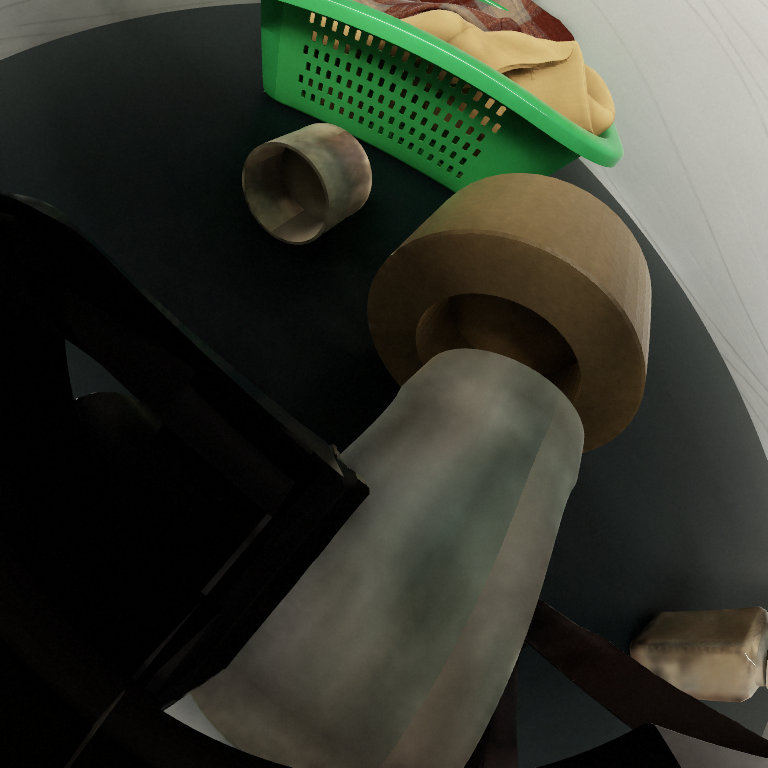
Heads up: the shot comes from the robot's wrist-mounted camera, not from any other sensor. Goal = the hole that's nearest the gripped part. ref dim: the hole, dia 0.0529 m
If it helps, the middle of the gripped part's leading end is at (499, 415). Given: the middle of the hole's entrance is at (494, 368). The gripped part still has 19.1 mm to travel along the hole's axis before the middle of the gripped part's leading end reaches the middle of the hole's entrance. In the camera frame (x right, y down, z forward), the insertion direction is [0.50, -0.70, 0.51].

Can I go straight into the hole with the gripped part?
No. Tilt the gripped part's back end 3.0° right and 3.8° closer to the camera, pivoting on its leading end. Move the gripped part 6.9 mm left and 6.2 mm farther from the camera. Then push it straight in.
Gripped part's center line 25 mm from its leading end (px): (453, 497)
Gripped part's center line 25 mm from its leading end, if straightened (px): (459, 497)
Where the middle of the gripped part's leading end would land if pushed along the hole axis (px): (521, 365)
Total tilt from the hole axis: 4.8°
